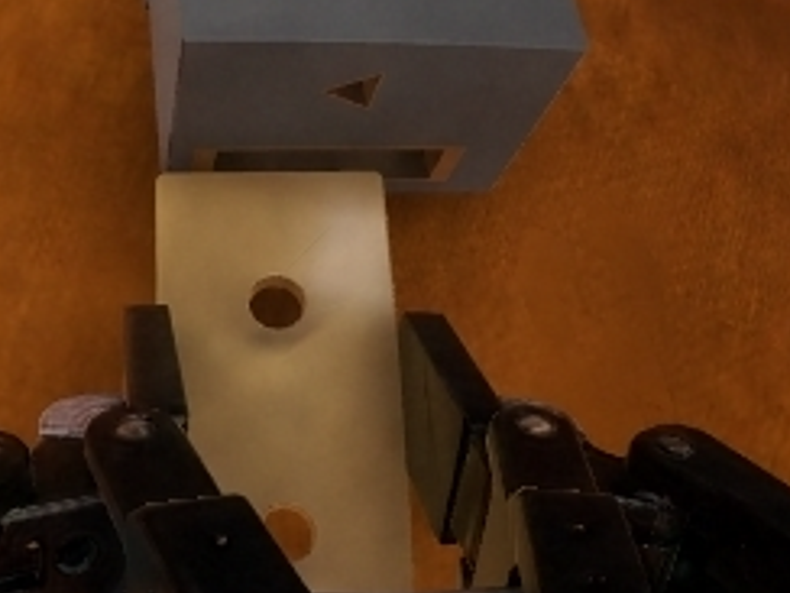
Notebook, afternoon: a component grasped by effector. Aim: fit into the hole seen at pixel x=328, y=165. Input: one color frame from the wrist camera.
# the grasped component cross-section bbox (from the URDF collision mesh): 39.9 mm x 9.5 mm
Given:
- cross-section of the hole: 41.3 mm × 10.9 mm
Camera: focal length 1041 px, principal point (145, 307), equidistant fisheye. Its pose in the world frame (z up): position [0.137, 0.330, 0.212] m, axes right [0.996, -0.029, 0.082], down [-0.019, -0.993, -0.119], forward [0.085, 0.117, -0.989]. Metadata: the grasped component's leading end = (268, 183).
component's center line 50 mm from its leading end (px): (280, 460)
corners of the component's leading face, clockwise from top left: (155, 172), (382, 170), (373, 194), (157, 196)
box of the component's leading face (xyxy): [155, 170, 382, 196]
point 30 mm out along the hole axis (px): (350, 322)
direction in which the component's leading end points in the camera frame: [0.00, -0.94, 0.35]
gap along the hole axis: 2 mm
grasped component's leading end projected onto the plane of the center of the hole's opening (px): (267, 175)
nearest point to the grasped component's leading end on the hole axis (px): (329, 173)
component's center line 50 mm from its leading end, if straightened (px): (297, 458)
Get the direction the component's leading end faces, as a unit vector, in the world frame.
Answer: [0.05, 0.97, -0.23]
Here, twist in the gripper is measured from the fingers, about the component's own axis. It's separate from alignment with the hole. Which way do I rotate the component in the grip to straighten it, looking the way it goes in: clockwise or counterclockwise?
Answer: clockwise
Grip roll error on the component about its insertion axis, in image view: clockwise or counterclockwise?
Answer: counterclockwise
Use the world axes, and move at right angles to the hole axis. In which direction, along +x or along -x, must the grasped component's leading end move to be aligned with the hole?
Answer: +x
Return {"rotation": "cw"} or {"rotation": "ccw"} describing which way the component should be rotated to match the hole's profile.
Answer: {"rotation": "cw"}
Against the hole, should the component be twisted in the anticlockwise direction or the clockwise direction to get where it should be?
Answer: clockwise
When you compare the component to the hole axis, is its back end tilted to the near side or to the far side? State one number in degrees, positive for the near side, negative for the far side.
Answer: -1
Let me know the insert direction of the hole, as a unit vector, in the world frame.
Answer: [0.00, 0.97, -0.26]
